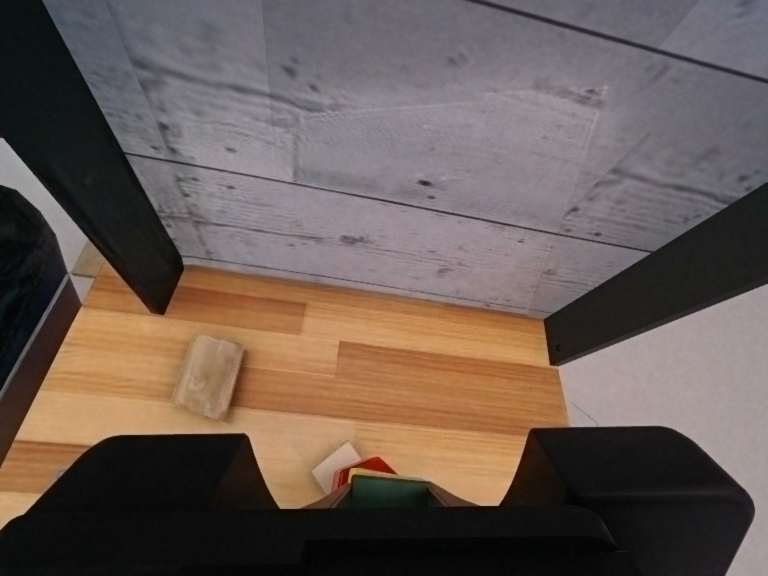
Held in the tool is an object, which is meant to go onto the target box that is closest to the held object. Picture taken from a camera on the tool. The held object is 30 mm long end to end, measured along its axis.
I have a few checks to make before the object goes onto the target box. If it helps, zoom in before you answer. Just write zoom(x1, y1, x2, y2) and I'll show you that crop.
zoom(290, 416, 450, 576)
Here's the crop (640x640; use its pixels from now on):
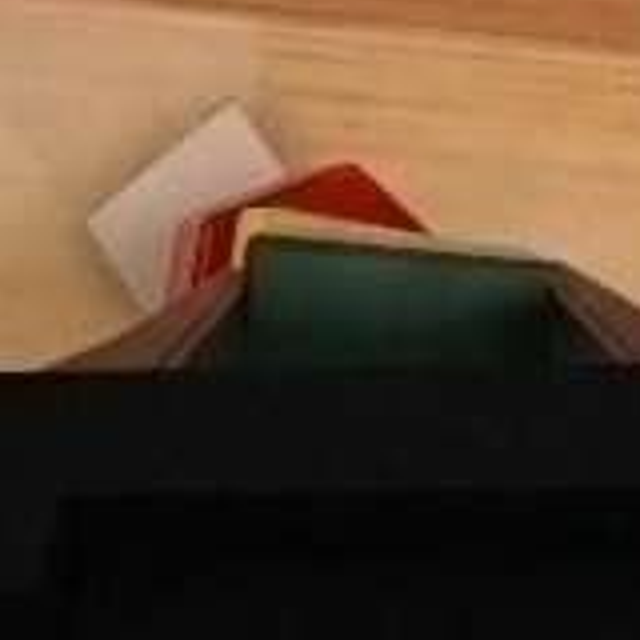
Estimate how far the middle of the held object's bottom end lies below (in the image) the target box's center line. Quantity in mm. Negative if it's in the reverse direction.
0.2
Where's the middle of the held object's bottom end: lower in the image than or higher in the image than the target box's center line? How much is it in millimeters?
Lower, 0.2 mm
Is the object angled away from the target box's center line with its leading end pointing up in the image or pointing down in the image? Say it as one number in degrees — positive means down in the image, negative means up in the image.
-1.2
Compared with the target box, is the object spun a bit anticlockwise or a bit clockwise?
anticlockwise
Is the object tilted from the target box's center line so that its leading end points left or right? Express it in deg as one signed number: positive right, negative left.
11.8
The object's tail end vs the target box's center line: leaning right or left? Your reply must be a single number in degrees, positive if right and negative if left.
-11.8
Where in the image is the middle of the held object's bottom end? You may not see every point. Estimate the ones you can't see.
x=389, y=386
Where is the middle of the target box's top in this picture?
x=370, y=374
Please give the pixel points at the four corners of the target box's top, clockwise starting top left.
x=272, y=207, x=508, y=252, x=475, y=552, x=217, y=508
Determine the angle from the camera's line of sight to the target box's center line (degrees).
12.4 deg
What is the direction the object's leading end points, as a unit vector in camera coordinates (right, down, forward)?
[0.00, 0.42, 0.91]
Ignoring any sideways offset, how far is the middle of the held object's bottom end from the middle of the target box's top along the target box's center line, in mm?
Can't tell exactly from nearly end-on: probably 0 to 14 mm. A side view would settle it.
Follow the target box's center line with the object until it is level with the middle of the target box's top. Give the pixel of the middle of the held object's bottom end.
x=368, y=375
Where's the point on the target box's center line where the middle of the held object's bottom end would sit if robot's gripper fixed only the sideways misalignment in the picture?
x=391, y=384
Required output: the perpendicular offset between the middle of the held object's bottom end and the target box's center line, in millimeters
0.3 mm
